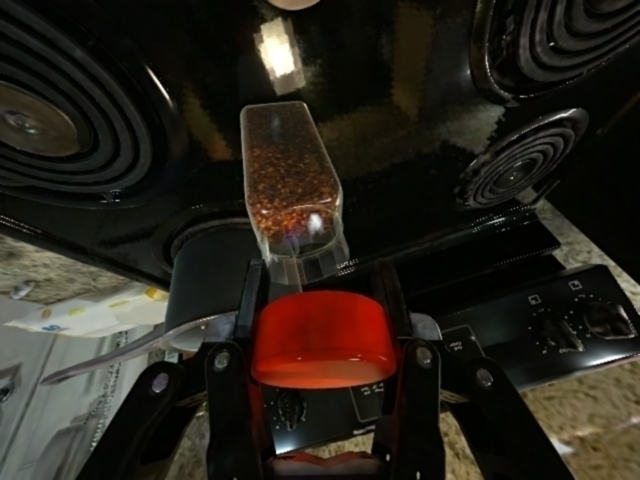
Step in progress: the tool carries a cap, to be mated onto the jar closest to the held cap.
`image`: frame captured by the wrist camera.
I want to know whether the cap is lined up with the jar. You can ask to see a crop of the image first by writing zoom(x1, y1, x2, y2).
zoom(200, 130, 470, 400)
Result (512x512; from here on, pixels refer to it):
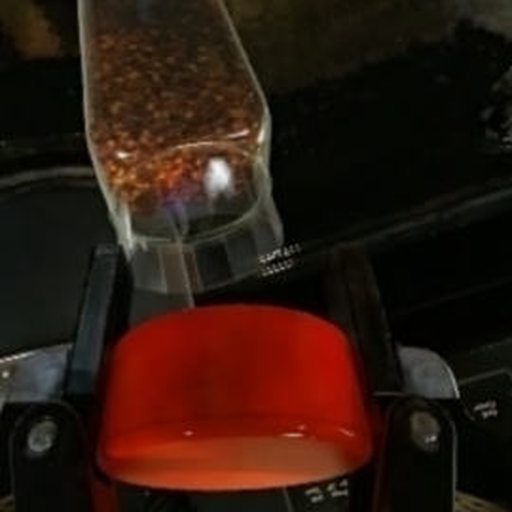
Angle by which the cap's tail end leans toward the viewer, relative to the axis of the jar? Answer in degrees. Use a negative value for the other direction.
10
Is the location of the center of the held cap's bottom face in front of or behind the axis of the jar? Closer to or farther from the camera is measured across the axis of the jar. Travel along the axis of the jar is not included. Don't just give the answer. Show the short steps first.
Leading end at (231, 361), jar at (205, 257)
Gap along the axis ≈ 33.1 mm
Pushed straight on, it lands at (203, 245)
Its miss has a component of 13.0 px toward the viewer
Scale that way ≈ 1.57 px/mm
Offset = 13.0 / 1.57 = 8.3 mm
Answer: in front
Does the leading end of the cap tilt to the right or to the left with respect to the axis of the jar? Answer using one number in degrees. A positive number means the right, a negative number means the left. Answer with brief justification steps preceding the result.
Leading end at (231, 361)
20 mm back along its center line: (234, 457)
If it were straight, that would be at (253, 455)
The difference has a component of 18.6 px to the left
At about 4.73 px/mm, that's 18.6 / 4.73 = 3.9 mm
Its tail end leans asin(3.9 / 20) = 11° that way, so its leading end points to the right
Answer: 11
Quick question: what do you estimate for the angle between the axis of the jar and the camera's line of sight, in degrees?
63°
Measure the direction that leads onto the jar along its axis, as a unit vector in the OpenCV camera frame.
[-0.23, -0.81, 0.54]
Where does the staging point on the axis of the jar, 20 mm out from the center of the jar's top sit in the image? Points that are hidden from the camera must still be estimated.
(220, 321)
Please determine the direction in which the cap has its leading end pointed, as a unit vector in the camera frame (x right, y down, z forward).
[-0.03, -0.74, 0.67]
